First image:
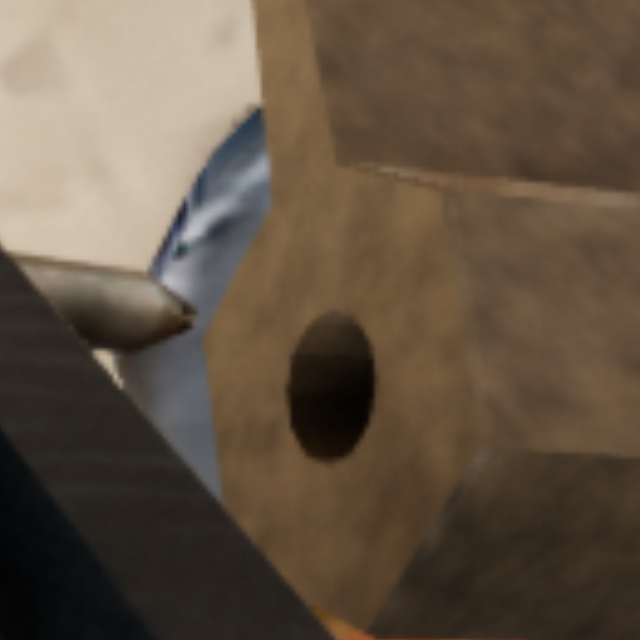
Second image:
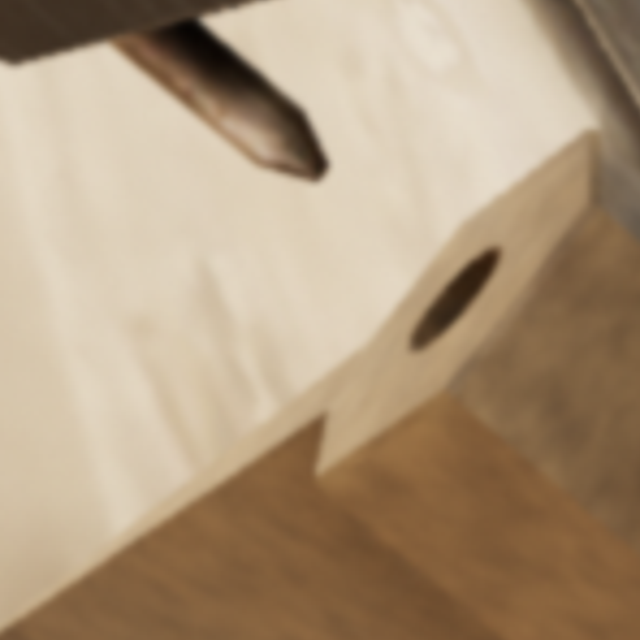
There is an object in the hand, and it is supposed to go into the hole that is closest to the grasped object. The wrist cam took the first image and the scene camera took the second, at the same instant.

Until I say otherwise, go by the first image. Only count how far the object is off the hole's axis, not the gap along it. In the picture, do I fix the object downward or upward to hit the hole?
Fix it downward in the picture.
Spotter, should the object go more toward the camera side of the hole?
No
